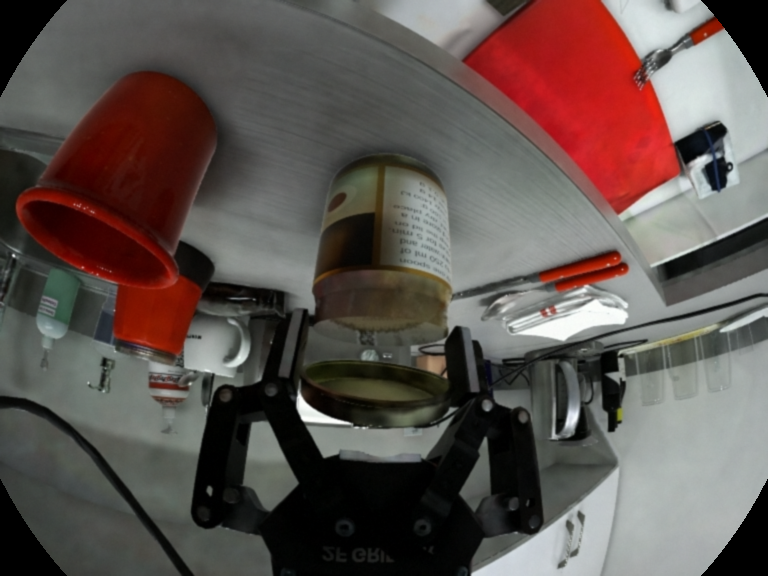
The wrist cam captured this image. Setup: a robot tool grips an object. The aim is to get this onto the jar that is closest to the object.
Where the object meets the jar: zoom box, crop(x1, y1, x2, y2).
crop(260, 190, 550, 480)
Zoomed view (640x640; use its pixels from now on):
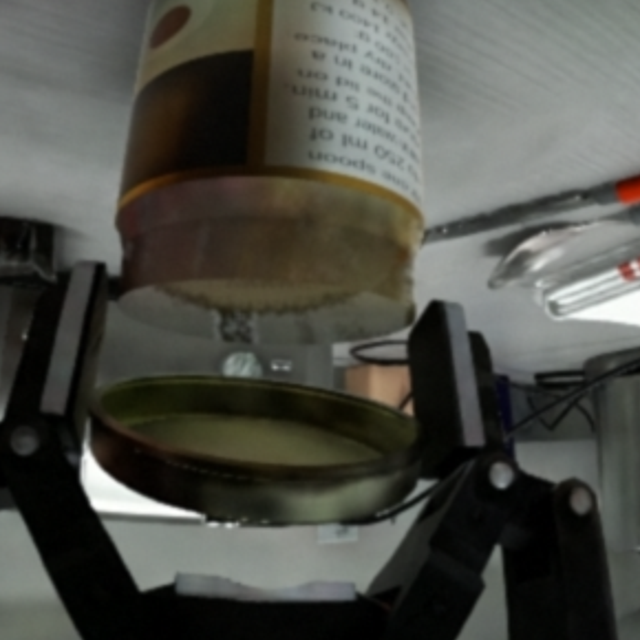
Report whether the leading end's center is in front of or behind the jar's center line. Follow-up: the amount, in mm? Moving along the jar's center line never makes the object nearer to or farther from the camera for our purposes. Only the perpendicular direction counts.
Unclear from this view: somewhere between 6.0 mm in front and 5.0 mm behind. I'd look again from closer, or from another side.
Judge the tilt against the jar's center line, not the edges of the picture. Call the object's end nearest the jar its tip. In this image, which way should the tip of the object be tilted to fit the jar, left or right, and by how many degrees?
Left, 4 degrees
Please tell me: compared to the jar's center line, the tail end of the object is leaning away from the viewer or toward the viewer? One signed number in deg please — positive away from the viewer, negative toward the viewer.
19
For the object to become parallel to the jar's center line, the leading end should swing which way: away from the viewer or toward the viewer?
Away
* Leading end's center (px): (259, 411)
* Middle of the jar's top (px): (266, 319)
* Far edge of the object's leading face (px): (264, 377)
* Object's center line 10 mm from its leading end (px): (254, 453)
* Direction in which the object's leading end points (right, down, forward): [0.11, -0.99, 0.04]
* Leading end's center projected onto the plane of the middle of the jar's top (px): (263, 319)
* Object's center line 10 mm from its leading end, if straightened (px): (257, 456)
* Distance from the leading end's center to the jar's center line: 0.7 mm
